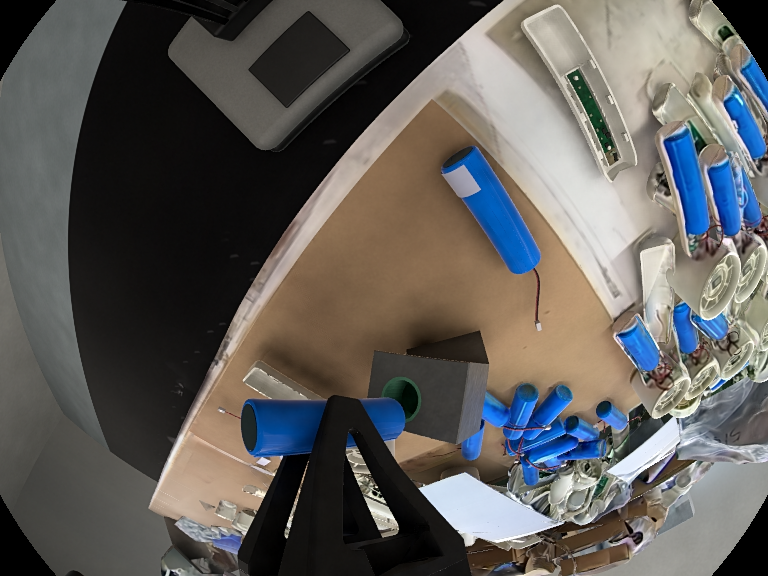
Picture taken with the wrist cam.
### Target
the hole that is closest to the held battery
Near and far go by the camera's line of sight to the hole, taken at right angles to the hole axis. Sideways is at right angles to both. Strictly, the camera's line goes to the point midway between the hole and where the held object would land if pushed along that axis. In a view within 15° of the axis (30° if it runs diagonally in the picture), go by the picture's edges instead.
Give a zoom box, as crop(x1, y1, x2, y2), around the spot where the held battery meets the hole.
crop(230, 290, 510, 570)
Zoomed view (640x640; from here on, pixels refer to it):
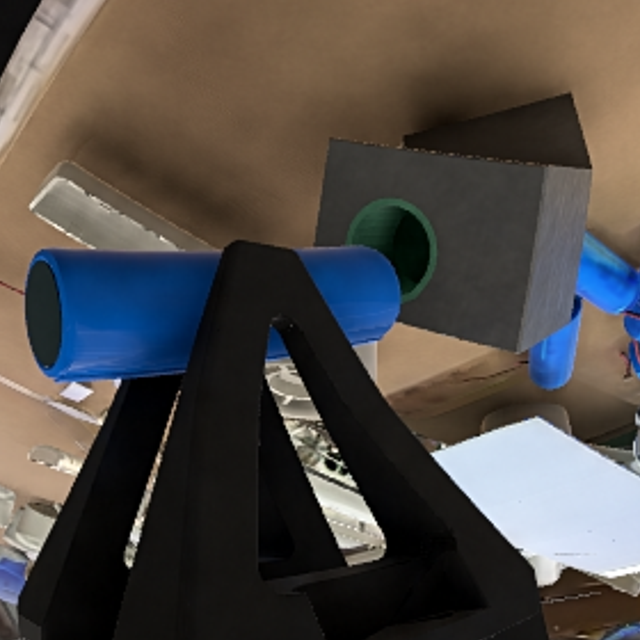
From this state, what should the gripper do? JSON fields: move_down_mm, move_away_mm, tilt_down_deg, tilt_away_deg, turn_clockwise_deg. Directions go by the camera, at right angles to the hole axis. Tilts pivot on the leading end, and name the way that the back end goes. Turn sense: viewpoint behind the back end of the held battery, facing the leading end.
{"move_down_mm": -9.5, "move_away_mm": 4.9, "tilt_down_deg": 2, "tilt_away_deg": -11, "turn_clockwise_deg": 0}
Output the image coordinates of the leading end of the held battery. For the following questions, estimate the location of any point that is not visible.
x=367, y=294
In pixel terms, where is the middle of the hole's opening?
x=389, y=251
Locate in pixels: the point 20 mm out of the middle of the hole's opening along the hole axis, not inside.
x=344, y=256
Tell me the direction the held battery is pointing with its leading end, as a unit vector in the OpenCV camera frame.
[0.72, 0.21, 0.67]
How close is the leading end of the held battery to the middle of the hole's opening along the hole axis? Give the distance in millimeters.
20.5 mm
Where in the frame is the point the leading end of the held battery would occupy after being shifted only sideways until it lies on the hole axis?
x=343, y=256
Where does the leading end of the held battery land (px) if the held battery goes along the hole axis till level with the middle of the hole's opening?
x=412, y=285
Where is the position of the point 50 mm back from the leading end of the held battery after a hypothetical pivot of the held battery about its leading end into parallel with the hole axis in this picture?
x=203, y=320
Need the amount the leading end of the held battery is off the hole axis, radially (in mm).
10.7 mm
